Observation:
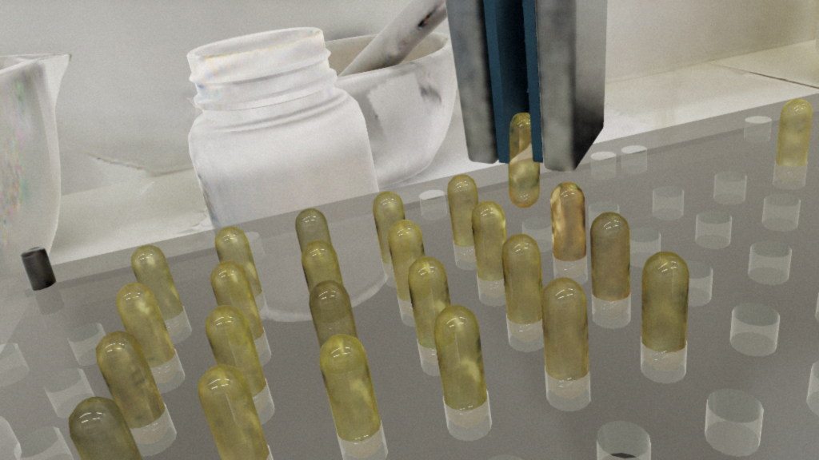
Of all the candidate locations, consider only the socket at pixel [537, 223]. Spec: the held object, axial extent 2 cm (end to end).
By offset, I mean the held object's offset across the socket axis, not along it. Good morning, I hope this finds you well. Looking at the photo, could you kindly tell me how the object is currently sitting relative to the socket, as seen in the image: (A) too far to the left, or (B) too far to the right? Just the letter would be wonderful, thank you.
A
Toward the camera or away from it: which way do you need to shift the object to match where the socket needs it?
Away
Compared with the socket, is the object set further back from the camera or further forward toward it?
Further forward
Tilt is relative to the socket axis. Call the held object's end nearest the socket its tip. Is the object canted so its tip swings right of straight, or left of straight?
Left
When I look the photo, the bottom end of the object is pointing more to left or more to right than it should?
left
